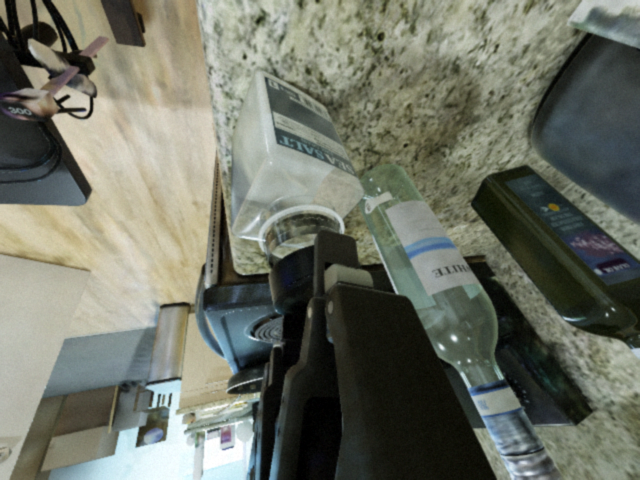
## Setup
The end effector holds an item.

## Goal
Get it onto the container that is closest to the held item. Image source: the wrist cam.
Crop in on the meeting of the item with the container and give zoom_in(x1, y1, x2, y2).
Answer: zoom_in(210, 200, 390, 380)
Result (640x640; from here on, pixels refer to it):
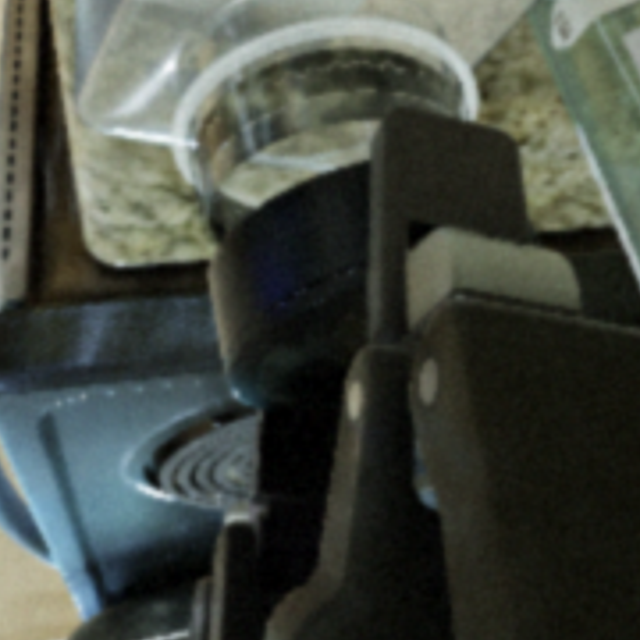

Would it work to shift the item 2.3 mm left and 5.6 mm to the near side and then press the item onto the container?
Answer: No. Tilt the item's tail end 3.6 deg left and 2.8 deg to the near side, pivoting on its leading end. Then make that move, and slide it straight on.

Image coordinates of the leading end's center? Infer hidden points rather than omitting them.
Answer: [367, 244]

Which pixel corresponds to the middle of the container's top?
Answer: [345, 205]

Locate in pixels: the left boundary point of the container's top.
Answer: [204, 236]

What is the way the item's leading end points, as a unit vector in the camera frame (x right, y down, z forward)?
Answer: [-0.27, -0.80, 0.54]

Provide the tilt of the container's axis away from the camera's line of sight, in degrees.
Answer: 57.8

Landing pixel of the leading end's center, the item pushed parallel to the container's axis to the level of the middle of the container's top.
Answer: [361, 218]

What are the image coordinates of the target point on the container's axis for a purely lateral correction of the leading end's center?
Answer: [351, 231]

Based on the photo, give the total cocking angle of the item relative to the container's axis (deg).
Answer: 4.6

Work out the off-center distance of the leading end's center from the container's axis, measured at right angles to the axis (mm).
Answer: 6.0
